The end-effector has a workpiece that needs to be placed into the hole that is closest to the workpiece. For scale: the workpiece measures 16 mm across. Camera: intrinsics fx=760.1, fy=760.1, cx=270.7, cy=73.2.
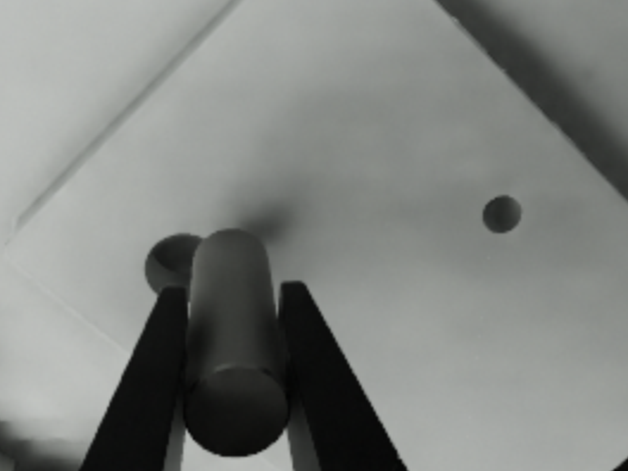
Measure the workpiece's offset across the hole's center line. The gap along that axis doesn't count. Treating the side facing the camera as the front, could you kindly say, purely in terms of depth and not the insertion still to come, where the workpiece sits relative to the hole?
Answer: In front of it
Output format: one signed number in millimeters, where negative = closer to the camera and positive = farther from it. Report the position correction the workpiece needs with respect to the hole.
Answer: 5.9
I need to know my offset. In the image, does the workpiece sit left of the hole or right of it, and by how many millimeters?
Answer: Right of it, 10.3 mm
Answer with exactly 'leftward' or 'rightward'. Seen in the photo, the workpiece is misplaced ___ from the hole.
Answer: rightward
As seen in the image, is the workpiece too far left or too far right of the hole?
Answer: Too far right
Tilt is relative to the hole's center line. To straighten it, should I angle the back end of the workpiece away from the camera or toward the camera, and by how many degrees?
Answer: Away from the camera, 1.8 degrees
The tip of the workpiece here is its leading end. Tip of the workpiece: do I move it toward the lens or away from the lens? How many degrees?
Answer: Toward the lens, 1.8°
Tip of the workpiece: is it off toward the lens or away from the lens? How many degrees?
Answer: Away from the lens, 1.8°
